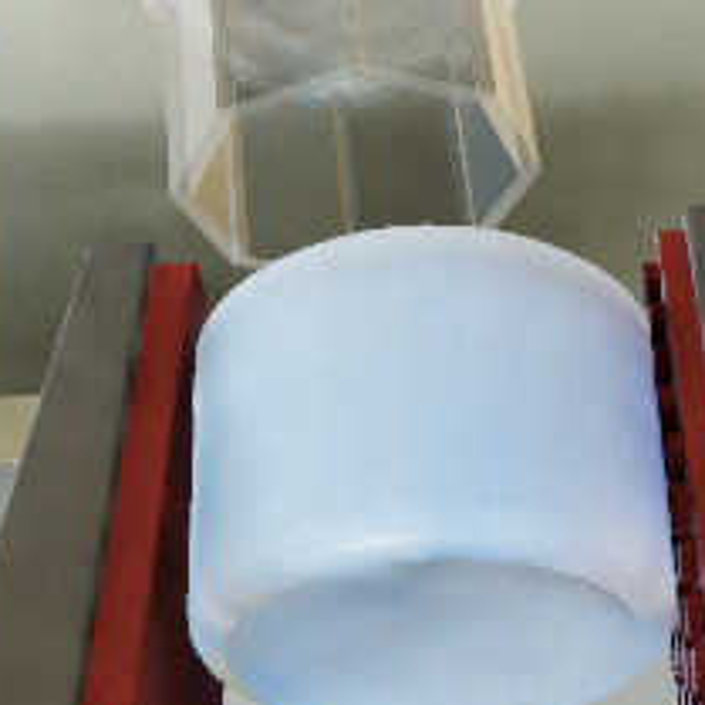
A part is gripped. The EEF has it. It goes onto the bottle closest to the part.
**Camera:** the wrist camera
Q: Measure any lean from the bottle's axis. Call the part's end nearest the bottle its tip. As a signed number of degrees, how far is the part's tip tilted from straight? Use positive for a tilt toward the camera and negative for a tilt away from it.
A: -4°

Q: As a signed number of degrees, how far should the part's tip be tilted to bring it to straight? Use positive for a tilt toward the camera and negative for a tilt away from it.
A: +4°

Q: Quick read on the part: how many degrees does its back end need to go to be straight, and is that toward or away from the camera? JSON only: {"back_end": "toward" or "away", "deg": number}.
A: {"back_end": "away", "deg": 4}

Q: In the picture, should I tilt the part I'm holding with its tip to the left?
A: Yes

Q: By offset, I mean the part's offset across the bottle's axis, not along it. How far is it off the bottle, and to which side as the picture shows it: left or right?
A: 3.4 mm to the right

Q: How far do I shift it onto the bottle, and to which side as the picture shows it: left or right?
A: 3.4 mm to the left

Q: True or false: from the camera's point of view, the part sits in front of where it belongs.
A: False
